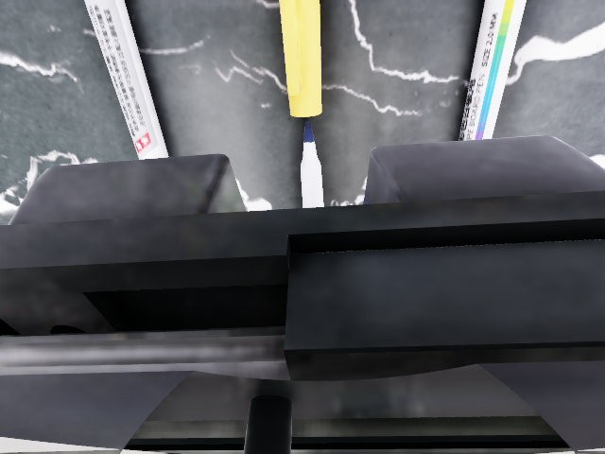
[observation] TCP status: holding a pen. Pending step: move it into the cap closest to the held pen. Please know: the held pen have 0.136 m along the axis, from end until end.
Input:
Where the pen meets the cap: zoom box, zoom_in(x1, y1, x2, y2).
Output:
zoom_in(230, 100, 360, 230)
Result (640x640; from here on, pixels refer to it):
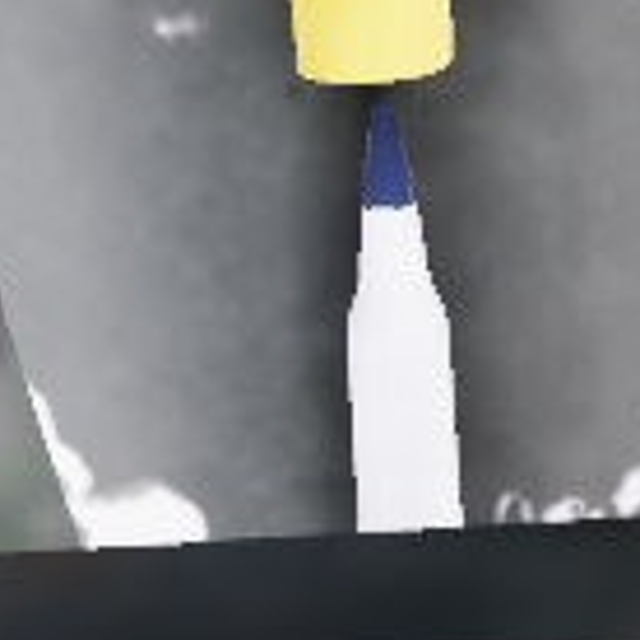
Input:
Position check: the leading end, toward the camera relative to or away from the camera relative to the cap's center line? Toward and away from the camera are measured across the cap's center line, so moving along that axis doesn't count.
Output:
Away
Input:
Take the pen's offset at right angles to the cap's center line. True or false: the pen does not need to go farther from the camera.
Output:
True
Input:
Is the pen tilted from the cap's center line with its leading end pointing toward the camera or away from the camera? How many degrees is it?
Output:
Away, 6.2 deg
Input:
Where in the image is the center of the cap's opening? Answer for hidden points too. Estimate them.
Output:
(374, 65)
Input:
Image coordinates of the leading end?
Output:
(382, 101)
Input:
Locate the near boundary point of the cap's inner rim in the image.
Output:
(375, 80)
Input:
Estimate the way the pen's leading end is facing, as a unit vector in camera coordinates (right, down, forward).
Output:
[-0.08, -0.90, -0.43]
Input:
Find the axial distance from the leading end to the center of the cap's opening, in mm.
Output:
3.4 mm
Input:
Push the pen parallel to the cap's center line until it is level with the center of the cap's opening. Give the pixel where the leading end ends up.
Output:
(379, 53)
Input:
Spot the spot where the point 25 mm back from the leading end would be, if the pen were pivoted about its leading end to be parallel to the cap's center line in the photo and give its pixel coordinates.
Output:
(399, 413)
